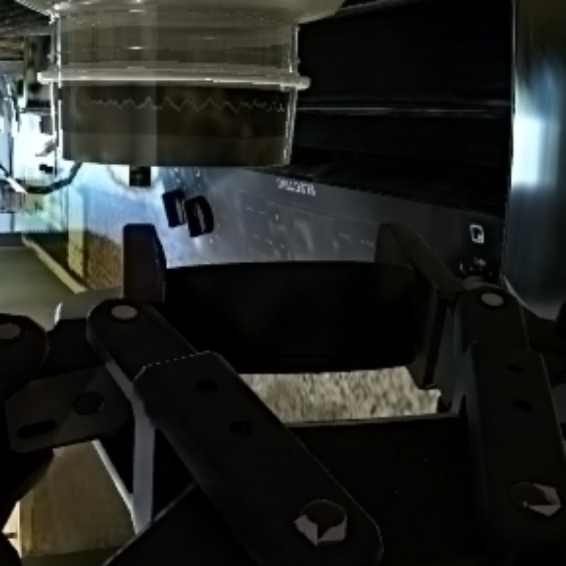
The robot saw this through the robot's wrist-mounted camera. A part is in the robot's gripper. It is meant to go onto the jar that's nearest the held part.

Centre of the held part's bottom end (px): (281, 272)
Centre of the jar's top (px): (172, 158)
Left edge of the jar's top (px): (55, 155)
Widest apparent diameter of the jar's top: 236 px
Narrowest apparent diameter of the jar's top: 15 px
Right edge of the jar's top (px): (290, 162)
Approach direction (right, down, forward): [0.01, -0.99, -0.14]
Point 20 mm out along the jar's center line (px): (169, 254)
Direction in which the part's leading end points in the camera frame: [0.01, -0.99, 0.15]
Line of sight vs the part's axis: 86 degrees
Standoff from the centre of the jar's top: 23 mm
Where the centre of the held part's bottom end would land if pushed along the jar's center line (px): (286, 162)
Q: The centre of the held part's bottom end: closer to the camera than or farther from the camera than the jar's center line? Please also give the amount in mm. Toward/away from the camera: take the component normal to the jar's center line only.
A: Unclear from this view: probably between 12 mm closer and 6 mm farther. I'd look again from closer, or from another side.
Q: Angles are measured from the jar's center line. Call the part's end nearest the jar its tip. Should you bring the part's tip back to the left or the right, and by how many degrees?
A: The right, 3°
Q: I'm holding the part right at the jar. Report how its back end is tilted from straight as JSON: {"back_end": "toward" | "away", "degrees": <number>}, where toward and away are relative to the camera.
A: {"back_end": "toward", "degrees": 16}
